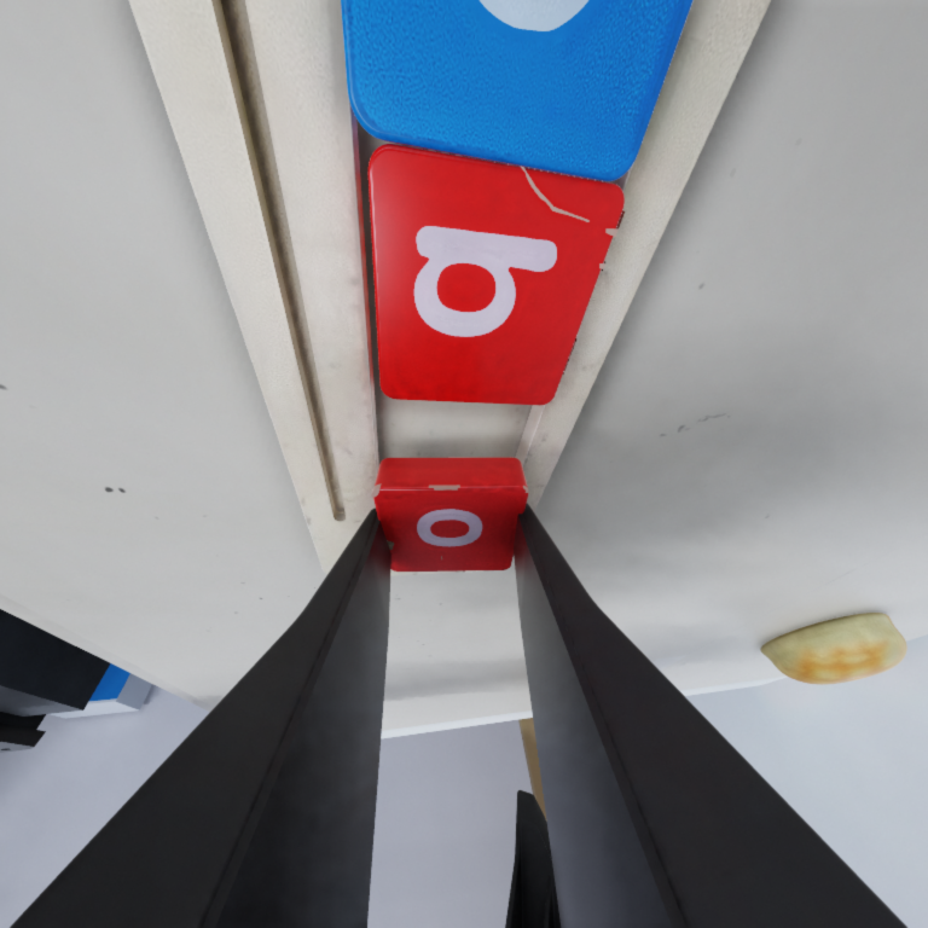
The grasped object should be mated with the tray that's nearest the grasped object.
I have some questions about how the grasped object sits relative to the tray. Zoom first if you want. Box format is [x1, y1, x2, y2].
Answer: [300, 250, 680, 630]
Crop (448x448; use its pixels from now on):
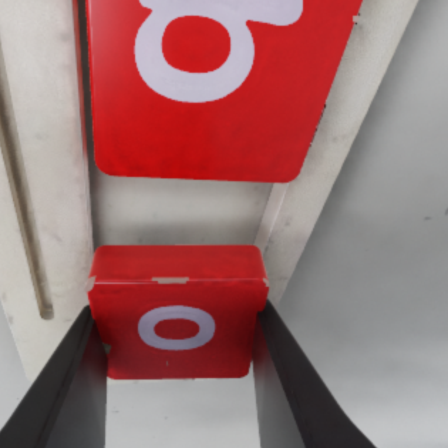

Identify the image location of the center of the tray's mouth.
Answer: (173, 295)

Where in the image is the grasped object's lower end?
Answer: (177, 300)

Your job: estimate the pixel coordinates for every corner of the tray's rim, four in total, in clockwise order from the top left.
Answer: (82, 147), (296, 160), (220, 371), (99, 377)

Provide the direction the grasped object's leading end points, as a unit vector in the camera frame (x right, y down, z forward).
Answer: [-0.04, -0.67, 0.74]

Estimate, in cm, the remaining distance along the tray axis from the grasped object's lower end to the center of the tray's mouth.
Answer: 0.3 cm

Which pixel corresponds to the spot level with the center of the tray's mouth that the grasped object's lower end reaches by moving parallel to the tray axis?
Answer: (176, 290)

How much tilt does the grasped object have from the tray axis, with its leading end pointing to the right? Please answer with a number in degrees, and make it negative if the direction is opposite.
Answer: +5

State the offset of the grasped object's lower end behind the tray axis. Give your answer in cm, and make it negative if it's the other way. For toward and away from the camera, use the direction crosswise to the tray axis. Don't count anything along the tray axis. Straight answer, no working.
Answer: -0.2

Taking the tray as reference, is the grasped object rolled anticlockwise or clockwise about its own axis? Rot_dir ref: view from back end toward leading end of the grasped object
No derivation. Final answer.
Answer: Anticlockwise

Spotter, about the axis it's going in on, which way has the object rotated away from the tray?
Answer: Counterclockwise

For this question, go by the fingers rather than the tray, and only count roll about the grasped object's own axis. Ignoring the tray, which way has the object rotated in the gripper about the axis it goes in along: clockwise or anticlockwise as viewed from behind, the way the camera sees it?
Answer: clockwise

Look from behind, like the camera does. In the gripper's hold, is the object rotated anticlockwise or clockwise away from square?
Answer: It's rotated clockwise by 3 degrees.

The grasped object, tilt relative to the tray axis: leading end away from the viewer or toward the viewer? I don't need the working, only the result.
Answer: Away

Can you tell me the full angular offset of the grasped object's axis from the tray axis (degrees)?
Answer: 6
